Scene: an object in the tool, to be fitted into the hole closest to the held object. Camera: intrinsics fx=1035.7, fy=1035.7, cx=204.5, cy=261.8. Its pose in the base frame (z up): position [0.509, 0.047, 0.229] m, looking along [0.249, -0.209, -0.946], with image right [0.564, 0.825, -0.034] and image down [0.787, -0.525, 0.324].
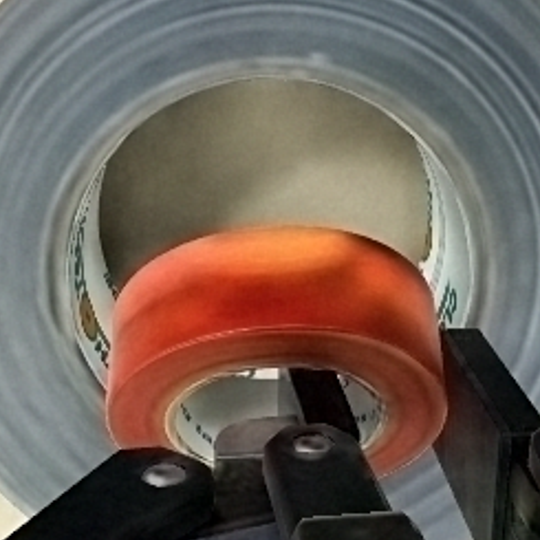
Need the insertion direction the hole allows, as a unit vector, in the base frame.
[0.00, 0.00, -1.00]
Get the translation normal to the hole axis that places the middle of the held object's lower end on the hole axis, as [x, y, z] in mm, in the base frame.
[-0.9, 0.2, 0.0]
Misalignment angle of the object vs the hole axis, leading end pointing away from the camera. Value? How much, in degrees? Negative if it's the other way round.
-33
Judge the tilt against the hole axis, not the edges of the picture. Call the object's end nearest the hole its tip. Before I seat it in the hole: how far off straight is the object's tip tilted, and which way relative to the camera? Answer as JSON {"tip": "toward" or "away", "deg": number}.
{"tip": "toward", "deg": 33}
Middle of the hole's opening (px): (268, 284)
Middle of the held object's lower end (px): (272, 326)
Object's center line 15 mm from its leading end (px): (278, 403)
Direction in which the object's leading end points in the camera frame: [-0.01, -0.78, 0.62]
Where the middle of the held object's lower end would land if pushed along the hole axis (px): (270, 288)
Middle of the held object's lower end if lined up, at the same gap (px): (270, 321)
